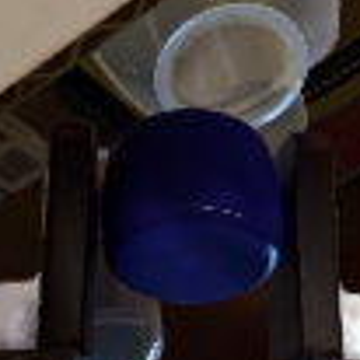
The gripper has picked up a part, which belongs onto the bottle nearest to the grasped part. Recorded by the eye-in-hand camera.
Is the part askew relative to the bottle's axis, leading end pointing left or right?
Right
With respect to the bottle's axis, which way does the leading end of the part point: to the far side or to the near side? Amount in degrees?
Near side, 5°
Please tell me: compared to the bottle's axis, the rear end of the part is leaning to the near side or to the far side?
Far side
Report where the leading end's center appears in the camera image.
x=189, y=163
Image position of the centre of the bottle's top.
x=249, y=130
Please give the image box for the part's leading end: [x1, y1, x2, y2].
[107, 105, 270, 212]
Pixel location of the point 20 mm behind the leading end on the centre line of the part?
x=191, y=255
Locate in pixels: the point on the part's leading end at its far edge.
x=205, y=210
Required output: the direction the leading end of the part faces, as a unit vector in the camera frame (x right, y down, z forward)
[0.00, -0.78, 0.62]
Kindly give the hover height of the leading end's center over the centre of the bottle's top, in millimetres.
8 mm
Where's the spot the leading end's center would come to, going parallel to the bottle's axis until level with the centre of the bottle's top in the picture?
x=183, y=137
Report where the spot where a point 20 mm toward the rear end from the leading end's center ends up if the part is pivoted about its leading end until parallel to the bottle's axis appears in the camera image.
x=206, y=246
